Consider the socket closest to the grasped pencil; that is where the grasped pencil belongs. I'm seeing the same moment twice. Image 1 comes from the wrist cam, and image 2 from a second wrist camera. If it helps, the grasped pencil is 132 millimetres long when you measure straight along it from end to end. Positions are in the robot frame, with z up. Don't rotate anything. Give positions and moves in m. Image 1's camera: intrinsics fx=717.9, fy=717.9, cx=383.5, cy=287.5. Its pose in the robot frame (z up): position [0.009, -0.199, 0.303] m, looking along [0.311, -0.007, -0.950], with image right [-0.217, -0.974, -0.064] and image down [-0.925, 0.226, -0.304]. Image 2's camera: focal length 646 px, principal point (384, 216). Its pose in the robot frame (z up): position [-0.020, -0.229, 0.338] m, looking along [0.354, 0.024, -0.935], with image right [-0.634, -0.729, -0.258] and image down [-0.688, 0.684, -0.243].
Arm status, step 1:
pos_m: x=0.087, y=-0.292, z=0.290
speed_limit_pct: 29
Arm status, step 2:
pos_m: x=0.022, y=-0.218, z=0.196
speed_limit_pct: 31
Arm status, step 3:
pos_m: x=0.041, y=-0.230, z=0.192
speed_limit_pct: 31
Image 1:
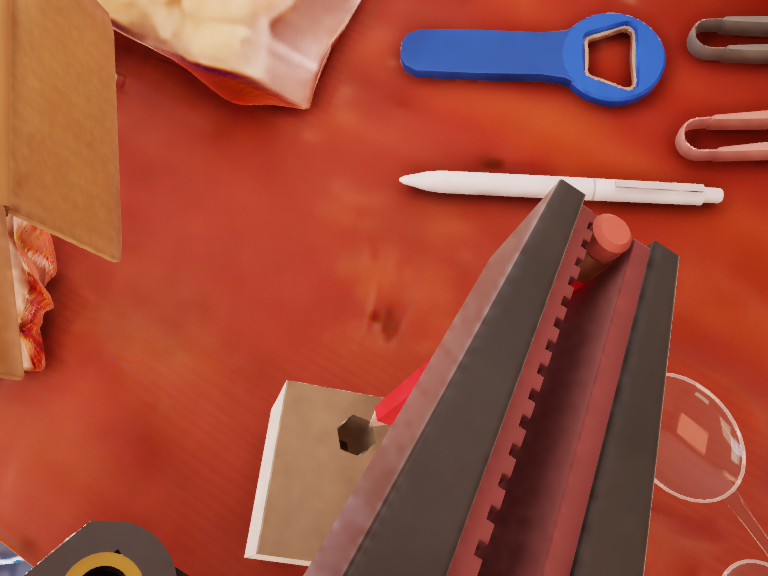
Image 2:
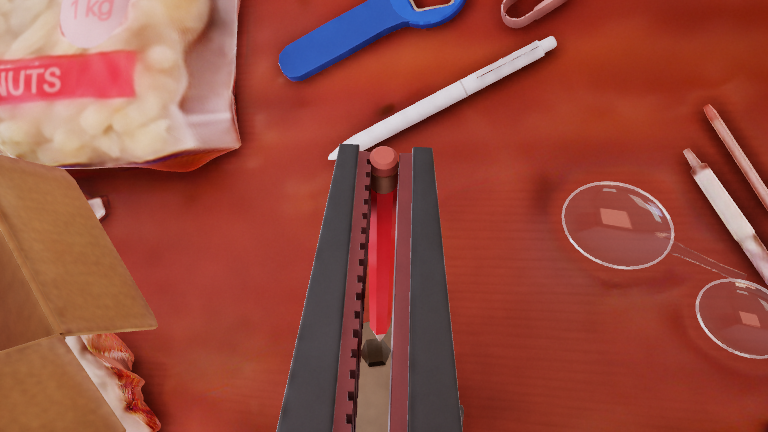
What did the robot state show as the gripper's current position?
x=0.041, y=-0.230, z=0.192
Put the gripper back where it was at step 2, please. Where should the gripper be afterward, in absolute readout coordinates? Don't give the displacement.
x=0.022, y=-0.218, z=0.196
